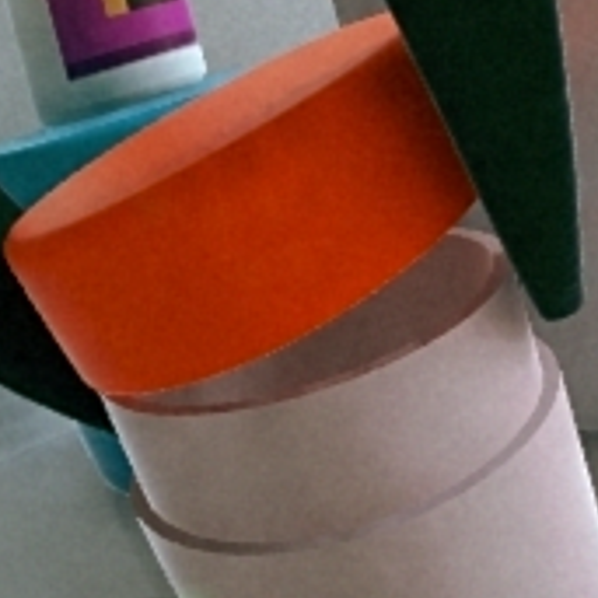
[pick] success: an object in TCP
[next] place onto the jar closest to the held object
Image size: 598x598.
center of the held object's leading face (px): [283, 249]
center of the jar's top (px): [299, 307]
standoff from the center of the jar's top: 7 mm
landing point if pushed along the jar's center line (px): [301, 304]

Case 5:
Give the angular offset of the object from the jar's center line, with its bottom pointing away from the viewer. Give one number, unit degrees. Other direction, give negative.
2

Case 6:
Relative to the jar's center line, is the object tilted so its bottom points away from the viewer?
yes

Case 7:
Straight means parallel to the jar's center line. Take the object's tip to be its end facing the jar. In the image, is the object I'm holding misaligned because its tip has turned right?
Yes

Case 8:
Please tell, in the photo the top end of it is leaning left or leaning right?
left
